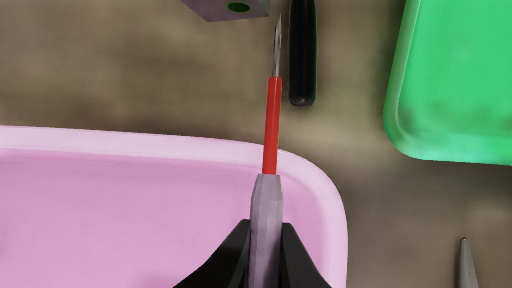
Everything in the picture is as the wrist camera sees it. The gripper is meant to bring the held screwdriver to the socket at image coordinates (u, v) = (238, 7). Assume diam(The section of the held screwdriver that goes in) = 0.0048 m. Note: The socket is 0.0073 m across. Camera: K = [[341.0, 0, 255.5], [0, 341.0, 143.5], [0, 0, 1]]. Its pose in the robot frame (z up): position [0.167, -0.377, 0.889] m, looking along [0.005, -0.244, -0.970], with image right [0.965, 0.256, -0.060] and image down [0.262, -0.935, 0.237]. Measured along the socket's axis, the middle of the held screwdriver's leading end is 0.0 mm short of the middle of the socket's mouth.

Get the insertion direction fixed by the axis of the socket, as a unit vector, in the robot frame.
[-0.21, 0.94, -0.28]
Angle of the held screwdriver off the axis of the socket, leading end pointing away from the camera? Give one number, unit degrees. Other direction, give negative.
1
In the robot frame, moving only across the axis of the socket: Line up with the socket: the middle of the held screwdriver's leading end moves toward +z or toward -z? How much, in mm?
+z, 3.6 mm
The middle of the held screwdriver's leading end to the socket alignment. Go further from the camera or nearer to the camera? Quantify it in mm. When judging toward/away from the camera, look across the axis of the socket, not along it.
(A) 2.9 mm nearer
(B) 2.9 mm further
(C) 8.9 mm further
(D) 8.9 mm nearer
A
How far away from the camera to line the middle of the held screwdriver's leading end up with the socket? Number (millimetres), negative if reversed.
-2.9
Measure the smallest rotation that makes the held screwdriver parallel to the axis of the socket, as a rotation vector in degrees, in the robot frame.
[1, 0, 0]
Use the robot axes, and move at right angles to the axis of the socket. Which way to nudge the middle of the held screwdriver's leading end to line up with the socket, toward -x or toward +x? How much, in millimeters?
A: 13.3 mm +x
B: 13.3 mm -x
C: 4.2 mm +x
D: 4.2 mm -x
B
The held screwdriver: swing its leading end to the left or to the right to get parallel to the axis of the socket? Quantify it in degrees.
Left, 1 deg
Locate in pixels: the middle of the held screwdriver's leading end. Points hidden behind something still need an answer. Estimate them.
(279, 14)
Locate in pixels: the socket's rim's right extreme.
(249, 8)
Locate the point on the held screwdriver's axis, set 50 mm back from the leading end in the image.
(269, 161)
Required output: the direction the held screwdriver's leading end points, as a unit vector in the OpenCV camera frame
[0.07, -1.00, 0.05]
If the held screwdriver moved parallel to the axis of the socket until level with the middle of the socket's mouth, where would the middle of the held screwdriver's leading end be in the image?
(279, 13)
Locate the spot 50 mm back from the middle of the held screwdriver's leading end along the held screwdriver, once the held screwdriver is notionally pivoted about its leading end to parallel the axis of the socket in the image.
(270, 162)
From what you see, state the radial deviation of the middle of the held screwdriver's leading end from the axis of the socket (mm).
13.9 mm
